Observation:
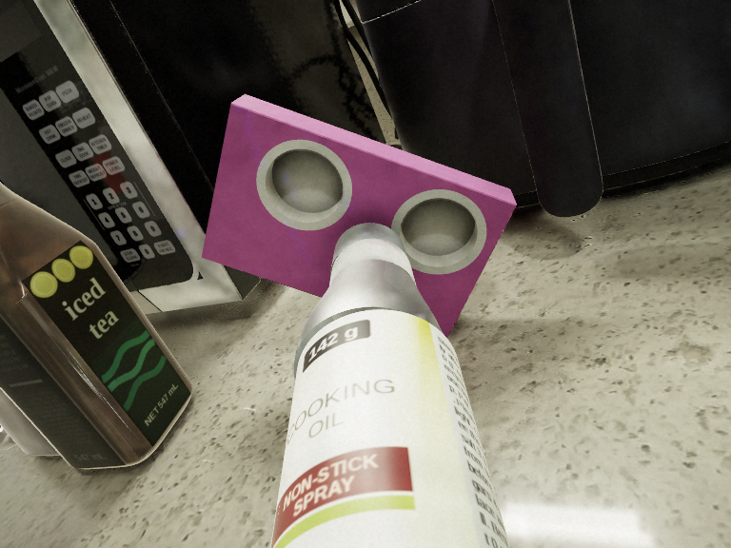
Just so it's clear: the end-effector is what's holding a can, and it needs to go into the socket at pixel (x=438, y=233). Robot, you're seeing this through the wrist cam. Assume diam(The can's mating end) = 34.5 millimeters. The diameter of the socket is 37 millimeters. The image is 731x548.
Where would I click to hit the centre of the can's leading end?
(369, 253)
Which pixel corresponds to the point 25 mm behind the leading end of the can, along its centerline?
(371, 279)
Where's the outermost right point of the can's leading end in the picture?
(404, 254)
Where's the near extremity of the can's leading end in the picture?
(370, 220)
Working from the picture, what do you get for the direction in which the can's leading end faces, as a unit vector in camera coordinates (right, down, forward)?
[-0.02, -0.48, 0.88]
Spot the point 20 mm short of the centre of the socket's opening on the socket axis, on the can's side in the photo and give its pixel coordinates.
(439, 252)
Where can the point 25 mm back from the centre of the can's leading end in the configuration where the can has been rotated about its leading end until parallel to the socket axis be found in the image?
(364, 279)
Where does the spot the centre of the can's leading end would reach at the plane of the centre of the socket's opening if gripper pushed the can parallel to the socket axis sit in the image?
(371, 244)
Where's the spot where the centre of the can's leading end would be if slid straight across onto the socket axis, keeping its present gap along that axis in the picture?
(438, 242)
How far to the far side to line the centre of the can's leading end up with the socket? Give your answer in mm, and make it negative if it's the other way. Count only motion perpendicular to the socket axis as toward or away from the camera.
-8
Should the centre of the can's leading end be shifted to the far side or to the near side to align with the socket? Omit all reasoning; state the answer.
near side
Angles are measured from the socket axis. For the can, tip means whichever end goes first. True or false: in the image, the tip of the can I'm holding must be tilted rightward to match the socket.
True
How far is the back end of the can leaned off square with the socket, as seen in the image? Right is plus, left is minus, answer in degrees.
6.6°
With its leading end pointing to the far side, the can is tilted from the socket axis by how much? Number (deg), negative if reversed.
0.7
